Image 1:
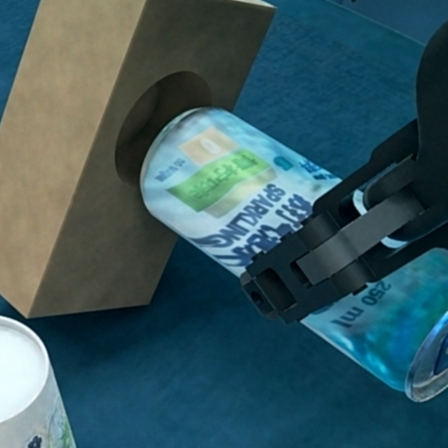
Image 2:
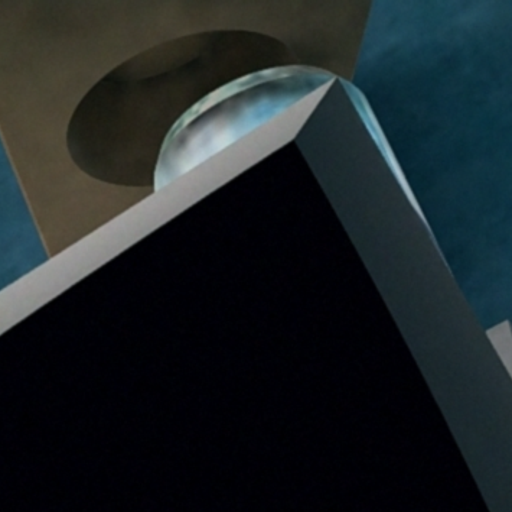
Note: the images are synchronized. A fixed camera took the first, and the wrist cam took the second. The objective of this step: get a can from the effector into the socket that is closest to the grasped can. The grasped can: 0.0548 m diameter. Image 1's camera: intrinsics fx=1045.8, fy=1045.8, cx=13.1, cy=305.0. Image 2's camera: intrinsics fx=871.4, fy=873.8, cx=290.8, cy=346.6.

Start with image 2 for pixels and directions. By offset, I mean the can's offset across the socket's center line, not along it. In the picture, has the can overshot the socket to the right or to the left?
It has overshot to the right.
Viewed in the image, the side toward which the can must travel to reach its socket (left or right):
Left
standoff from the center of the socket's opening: 1 mm
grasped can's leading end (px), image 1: [179, 157]
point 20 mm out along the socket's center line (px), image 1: [196, 152]
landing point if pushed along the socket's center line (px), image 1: [177, 156]
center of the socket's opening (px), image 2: [188, 116]
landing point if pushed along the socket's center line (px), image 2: [251, 126]
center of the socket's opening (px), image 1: [164, 131]
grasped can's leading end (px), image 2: [252, 130]
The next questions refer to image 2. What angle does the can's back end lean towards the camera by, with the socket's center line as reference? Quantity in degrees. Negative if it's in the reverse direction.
-1
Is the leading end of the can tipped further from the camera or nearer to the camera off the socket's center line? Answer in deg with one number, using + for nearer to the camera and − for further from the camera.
1
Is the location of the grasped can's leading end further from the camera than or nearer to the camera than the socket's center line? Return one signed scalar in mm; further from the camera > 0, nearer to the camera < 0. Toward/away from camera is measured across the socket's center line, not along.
15
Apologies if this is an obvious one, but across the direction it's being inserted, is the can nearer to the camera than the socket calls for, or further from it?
further
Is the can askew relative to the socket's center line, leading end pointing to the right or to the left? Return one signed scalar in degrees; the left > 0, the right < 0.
1
